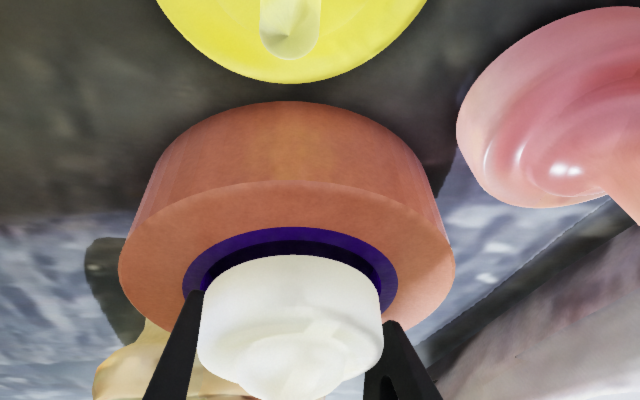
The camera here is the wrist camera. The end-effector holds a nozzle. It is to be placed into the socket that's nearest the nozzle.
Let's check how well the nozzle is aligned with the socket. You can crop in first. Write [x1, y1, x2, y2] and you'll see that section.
[110, 100, 410, 400]
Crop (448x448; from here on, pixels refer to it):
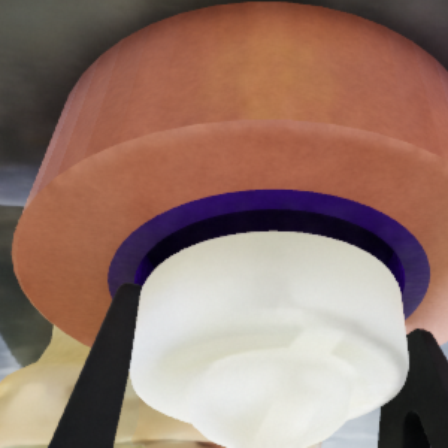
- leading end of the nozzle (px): (271, 305)
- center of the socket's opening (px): (271, 295)
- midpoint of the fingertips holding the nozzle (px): (279, 319)
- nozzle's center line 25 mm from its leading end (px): (270, 434)
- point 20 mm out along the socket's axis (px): (269, 394)
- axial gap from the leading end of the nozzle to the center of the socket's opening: 1.0 mm
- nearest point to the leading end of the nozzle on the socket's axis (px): (271, 299)
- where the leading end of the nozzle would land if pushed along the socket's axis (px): (271, 301)
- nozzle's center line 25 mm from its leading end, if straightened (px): (269, 434)
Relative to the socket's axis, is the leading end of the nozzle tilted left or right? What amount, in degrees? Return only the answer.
left, 0.3°
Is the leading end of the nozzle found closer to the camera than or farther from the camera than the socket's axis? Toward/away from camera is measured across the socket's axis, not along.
farther
